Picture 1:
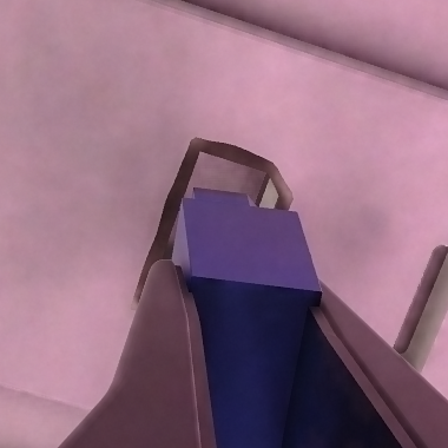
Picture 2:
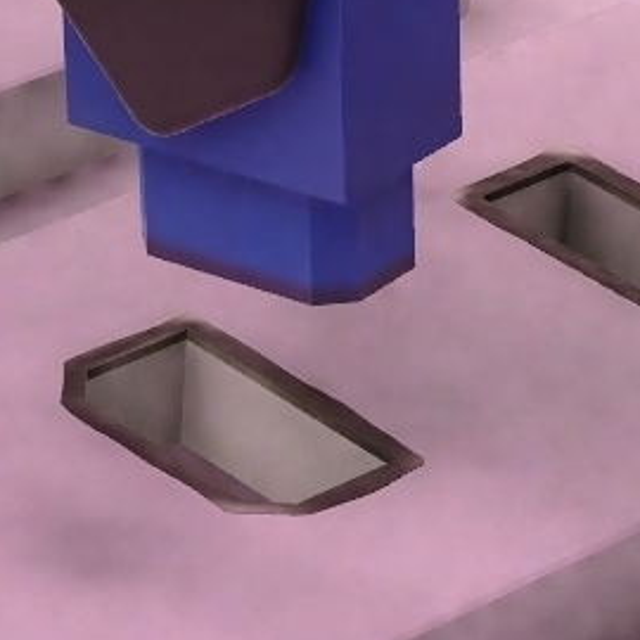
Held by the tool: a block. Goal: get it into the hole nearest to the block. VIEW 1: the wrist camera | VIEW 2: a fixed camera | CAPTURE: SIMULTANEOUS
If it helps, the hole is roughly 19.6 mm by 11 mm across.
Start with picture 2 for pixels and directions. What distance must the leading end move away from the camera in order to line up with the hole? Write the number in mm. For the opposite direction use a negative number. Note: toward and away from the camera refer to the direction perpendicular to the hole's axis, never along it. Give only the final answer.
-0.2

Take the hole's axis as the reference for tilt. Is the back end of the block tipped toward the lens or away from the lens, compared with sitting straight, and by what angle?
Away from the lens, 4°

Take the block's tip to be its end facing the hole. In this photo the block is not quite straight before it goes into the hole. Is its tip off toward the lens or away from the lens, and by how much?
Toward the lens, 4°

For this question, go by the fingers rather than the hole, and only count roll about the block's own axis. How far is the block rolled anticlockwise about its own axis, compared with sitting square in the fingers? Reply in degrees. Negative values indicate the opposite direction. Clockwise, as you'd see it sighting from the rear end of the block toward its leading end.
-1

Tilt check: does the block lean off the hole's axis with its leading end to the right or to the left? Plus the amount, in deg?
Right, 5°

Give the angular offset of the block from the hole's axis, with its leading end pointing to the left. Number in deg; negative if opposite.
-5

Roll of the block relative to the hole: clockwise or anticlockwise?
Anticlockwise

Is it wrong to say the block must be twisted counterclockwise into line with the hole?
Yes
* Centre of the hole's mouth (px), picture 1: (215, 240)
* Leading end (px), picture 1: (217, 260)
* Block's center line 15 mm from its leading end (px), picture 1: (227, 326)
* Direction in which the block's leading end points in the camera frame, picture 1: [-0.05, -0.40, 0.92]
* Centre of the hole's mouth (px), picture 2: (226, 420)
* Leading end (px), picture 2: (267, 257)
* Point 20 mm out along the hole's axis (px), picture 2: (244, 140)
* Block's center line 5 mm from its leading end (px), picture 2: (265, 183)
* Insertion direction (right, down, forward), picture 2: [-0.06, 0.85, 0.52]
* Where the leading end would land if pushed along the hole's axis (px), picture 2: (256, 420)
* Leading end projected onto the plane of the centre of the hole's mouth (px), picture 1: (207, 227)

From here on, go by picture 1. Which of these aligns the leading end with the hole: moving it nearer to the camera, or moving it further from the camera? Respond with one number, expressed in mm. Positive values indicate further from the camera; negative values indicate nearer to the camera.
1.8

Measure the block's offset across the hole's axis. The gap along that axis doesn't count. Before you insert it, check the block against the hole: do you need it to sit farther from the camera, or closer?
Farther
